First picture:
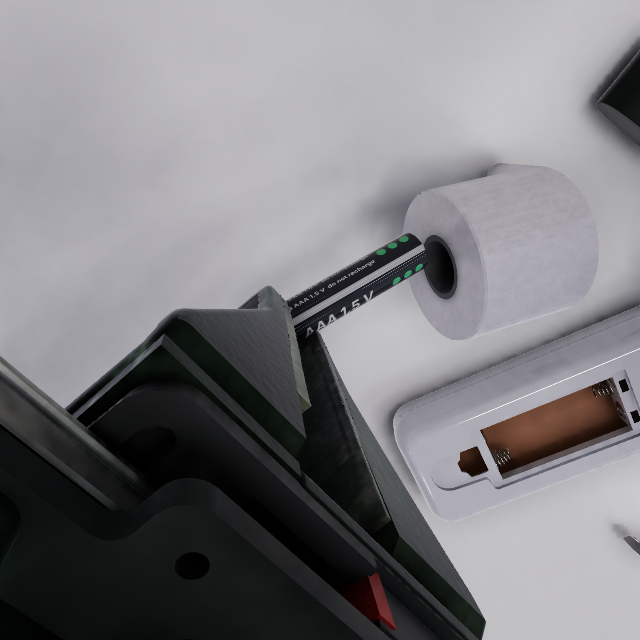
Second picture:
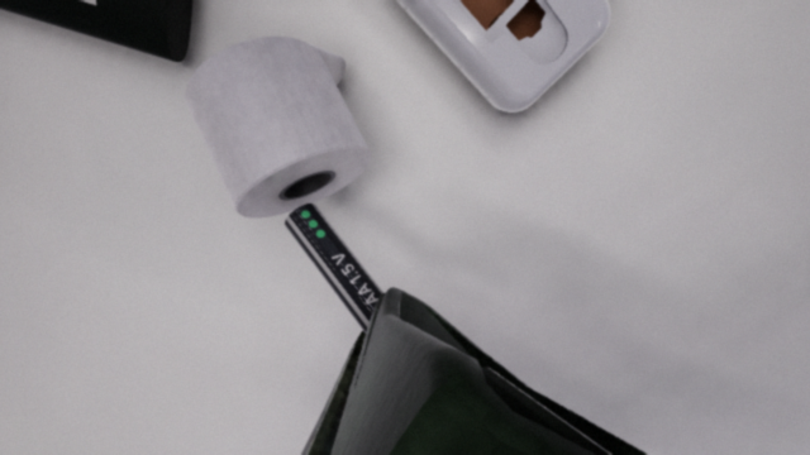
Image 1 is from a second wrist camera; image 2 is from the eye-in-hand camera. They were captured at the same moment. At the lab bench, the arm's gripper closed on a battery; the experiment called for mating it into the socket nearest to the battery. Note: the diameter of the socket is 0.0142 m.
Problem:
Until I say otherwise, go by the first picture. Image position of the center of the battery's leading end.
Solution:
x=416, y=249
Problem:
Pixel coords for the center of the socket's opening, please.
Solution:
x=439, y=267
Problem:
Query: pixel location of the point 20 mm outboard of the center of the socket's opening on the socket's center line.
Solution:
x=369, y=285
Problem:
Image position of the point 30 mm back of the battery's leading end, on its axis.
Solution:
x=318, y=306
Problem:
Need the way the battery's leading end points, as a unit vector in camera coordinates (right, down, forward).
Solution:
[0.83, -0.49, 0.26]
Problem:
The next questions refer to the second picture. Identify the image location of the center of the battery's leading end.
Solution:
x=299, y=214
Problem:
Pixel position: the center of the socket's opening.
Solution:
x=308, y=185
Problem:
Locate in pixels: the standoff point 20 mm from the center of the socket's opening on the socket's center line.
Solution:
x=338, y=248
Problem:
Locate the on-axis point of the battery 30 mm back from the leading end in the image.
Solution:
x=362, y=296
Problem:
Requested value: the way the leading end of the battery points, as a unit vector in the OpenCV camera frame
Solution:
[-0.63, -0.75, 0.21]
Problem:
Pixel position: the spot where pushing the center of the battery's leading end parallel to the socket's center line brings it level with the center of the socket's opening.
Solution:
x=290, y=196
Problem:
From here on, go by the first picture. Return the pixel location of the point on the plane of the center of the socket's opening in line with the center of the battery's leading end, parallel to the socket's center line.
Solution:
x=436, y=244
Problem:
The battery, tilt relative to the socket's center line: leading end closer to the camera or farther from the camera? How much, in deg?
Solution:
farther, 0.7°
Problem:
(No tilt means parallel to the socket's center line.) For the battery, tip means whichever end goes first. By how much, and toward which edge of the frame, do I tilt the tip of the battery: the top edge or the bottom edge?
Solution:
14.5° toward the bottom edge
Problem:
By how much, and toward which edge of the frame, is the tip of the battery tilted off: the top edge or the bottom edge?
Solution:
14.5° toward the top edge
